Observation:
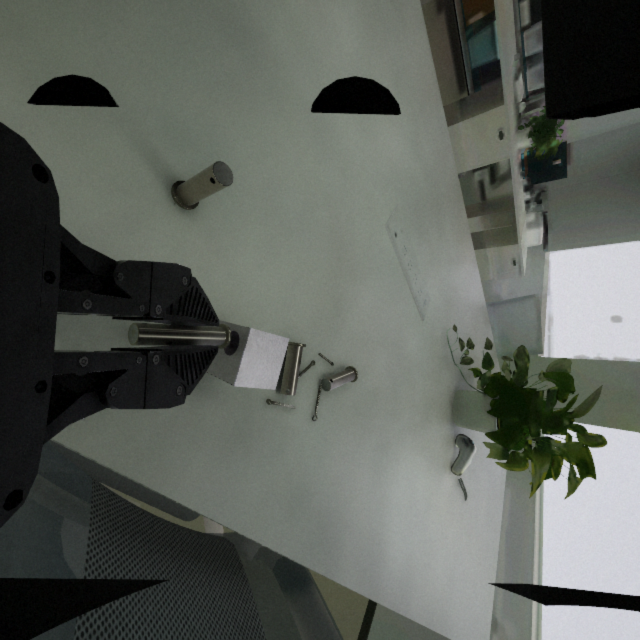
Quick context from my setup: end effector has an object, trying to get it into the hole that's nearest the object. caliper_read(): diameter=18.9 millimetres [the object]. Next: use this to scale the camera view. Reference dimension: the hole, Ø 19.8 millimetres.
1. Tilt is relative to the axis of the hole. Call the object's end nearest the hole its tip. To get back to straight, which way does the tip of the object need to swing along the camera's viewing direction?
Toward the camera
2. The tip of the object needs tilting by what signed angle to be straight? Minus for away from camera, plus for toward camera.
+6°
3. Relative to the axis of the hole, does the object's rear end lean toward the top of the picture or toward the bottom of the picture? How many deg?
down, 10 degrees
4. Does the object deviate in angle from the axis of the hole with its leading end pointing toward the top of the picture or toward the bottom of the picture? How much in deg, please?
up, 10 degrees
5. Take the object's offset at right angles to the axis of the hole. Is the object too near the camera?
Yes
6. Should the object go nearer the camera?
No
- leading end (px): [223, 336]
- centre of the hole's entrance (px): [231, 343]
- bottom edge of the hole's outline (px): [228, 355]
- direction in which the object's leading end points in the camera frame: [0.56, 0.06, 0.82]
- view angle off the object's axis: 52 degrees
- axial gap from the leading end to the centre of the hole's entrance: 10.4 mm
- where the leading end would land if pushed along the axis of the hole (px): [235, 338]
